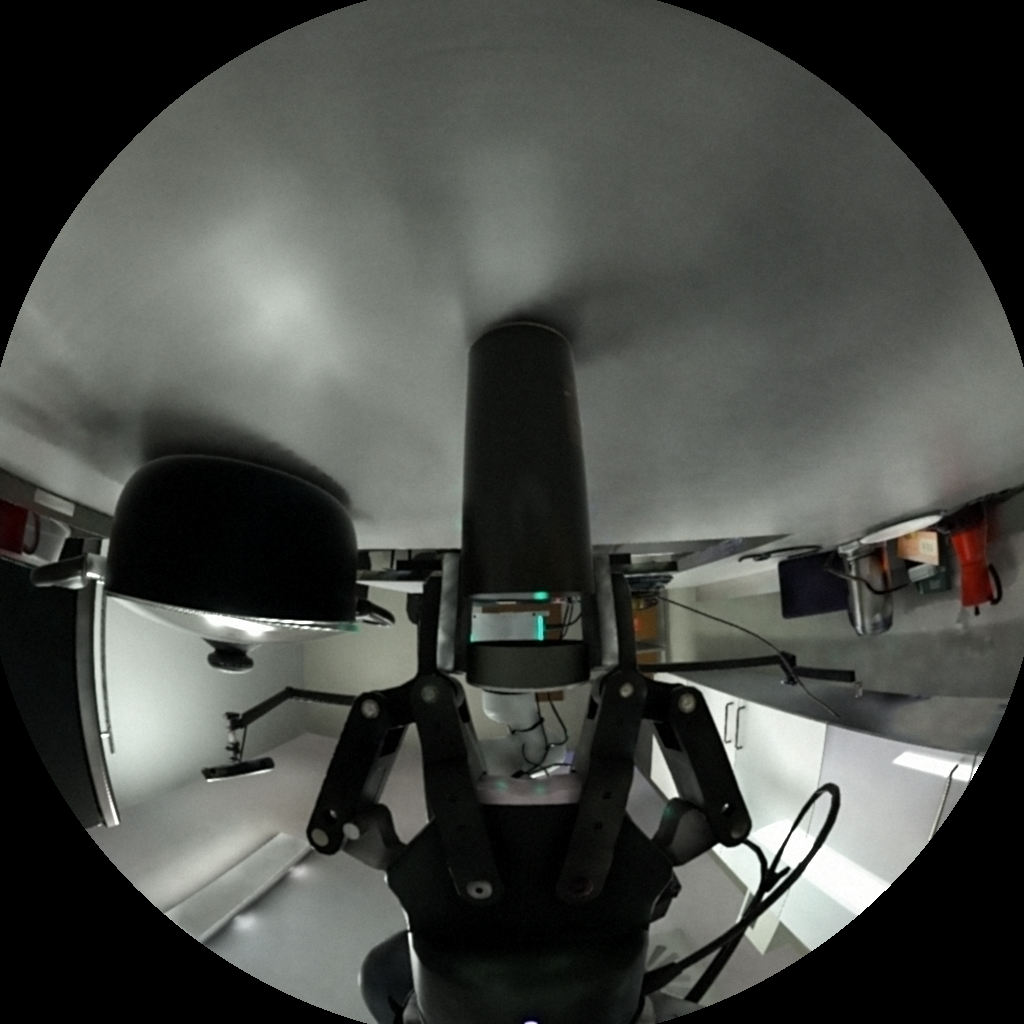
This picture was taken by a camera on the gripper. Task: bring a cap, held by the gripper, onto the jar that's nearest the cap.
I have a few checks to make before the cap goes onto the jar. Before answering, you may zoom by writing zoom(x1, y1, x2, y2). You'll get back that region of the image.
zoom(390, 520, 620, 750)
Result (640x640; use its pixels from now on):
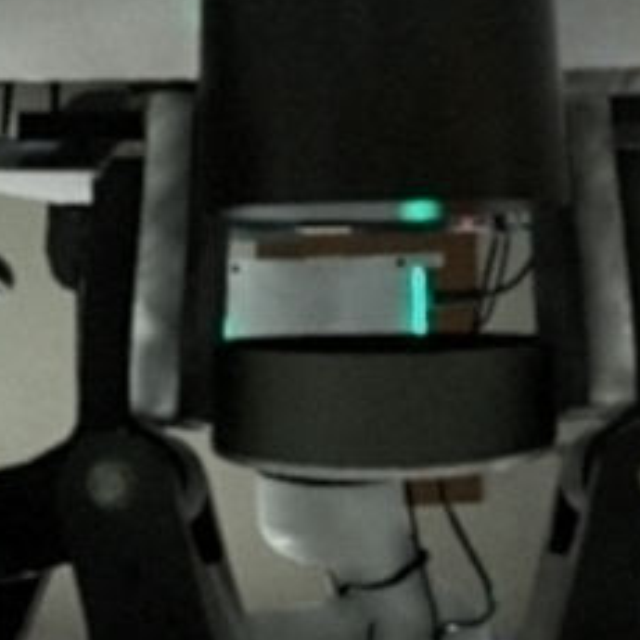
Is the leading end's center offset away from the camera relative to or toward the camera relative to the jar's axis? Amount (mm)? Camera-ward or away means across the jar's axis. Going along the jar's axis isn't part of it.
Unclear from this view: somewhere between 2.0 mm away and 31.0 mm away. A closer look or another angle would help.
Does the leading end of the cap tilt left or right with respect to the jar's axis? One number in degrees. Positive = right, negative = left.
1
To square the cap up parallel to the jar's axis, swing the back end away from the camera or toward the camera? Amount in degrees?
away, 1°
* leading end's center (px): [383, 341]
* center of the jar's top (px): [383, 213]
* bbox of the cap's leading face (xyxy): [209, 332, 556, 354]
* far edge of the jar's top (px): [383, 220]
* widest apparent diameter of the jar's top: 372 px
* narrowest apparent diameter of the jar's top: 17 px
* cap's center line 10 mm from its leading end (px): [383, 424]
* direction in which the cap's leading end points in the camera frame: [-0.01, -0.96, 0.29]
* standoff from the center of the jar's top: 14.8 mm
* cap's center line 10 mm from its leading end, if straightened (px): [384, 424]
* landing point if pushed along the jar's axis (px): [380, 216]
